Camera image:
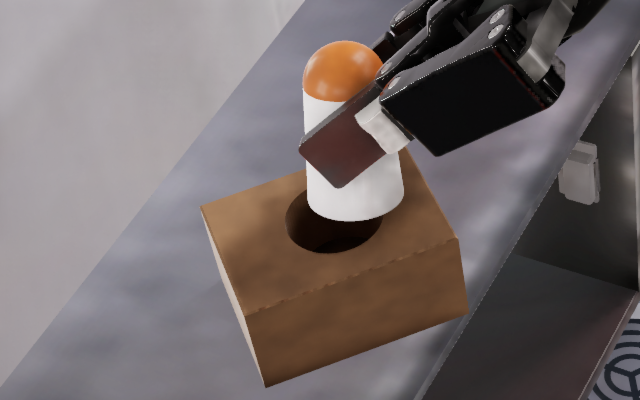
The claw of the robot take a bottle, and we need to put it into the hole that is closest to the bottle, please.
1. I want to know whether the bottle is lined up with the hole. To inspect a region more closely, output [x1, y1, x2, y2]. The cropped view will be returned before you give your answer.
[200, 0, 490, 290]
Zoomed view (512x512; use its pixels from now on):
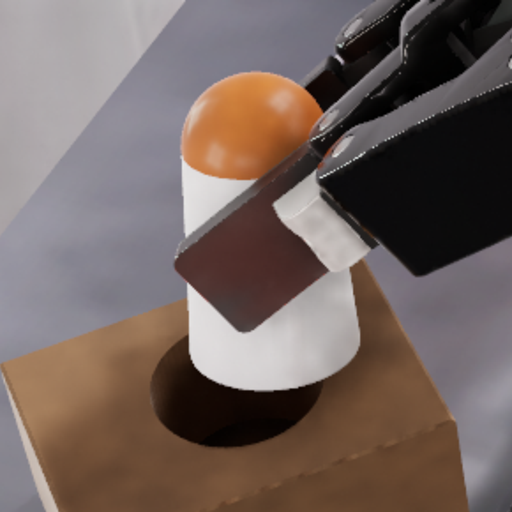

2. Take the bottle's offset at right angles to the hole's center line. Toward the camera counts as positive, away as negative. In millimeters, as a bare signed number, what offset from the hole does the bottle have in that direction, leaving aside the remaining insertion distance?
-2
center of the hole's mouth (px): [236, 381]
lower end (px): [275, 347]
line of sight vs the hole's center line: 44 deg
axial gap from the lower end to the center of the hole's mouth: 5 mm

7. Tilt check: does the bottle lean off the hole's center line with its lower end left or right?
left

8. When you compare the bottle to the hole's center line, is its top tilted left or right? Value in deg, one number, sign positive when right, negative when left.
5

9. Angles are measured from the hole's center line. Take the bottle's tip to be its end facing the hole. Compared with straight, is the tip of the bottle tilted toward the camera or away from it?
The tip is tilted 15° toward the camera.
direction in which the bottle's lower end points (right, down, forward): [0.09, 0.86, 0.51]
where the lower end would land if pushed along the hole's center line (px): [278, 363]
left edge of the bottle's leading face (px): [190, 358]
